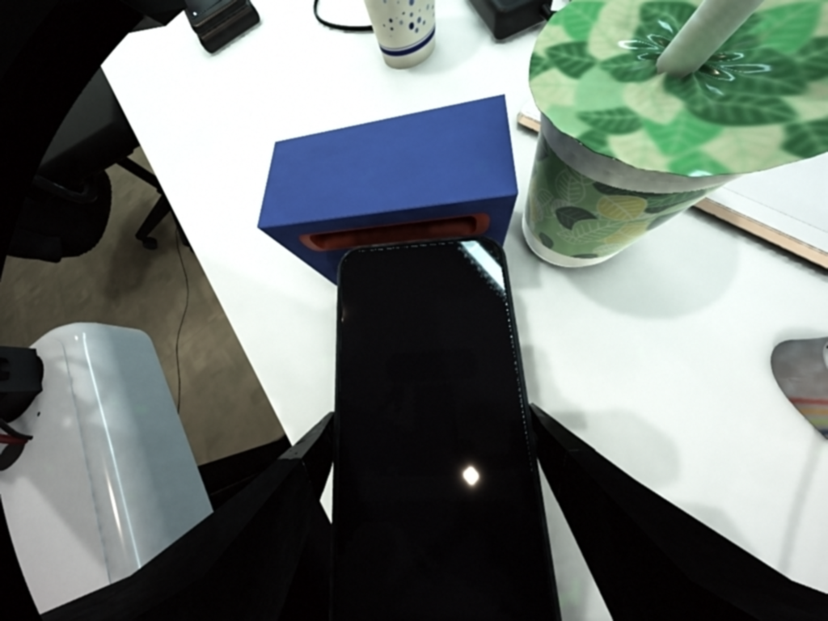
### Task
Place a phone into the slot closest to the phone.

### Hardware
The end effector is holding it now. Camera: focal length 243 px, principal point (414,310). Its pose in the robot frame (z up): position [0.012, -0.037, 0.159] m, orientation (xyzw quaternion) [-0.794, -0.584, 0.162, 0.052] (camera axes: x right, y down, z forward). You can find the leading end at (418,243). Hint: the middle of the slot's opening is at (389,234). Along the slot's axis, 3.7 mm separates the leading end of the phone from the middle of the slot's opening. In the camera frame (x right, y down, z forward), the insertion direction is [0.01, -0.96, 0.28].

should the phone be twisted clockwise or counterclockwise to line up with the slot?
counterclockwise
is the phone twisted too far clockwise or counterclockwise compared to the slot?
clockwise
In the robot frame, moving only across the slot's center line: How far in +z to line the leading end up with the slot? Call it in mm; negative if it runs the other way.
5
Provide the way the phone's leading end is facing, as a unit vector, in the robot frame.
[-0.97, 0.23, 0.05]
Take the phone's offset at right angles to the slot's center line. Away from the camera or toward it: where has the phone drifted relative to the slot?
Away from it
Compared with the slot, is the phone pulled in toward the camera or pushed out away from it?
Pushed out
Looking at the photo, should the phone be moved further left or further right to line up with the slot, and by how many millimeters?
Further left, 14 mm
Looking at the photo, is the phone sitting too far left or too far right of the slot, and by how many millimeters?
Too far right, 14 mm
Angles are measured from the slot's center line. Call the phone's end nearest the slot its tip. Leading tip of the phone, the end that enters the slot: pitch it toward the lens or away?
Away
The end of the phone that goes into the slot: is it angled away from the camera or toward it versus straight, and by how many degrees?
Toward the camera, 2.2°
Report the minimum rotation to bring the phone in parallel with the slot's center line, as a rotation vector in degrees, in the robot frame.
[-1, -3, -3]
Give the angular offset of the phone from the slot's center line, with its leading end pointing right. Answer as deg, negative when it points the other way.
-3.5
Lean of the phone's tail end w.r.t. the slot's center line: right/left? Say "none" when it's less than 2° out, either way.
Right
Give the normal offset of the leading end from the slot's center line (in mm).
14 mm
